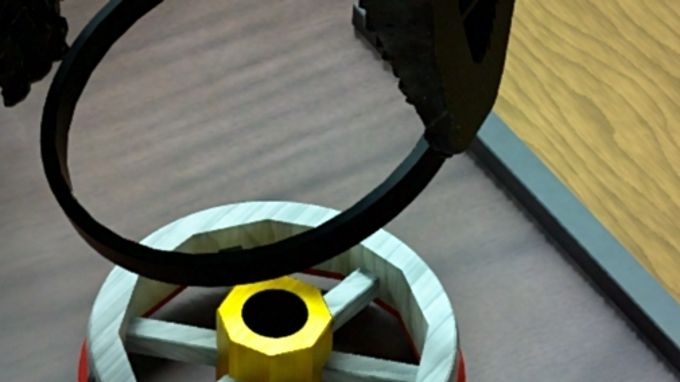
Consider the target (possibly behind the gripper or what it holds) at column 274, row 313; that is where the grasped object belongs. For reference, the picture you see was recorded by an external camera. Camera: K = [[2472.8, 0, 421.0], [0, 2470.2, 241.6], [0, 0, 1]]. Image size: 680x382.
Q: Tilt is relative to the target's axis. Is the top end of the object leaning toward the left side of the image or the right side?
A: Left side
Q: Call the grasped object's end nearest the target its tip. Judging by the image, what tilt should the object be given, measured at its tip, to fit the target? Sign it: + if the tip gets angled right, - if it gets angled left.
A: -18.8°
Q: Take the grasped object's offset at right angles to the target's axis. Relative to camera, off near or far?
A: Far
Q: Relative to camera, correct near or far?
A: Near
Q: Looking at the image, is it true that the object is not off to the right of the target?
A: Yes
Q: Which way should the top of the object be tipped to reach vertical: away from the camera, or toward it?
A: away
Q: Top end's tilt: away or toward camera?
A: toward
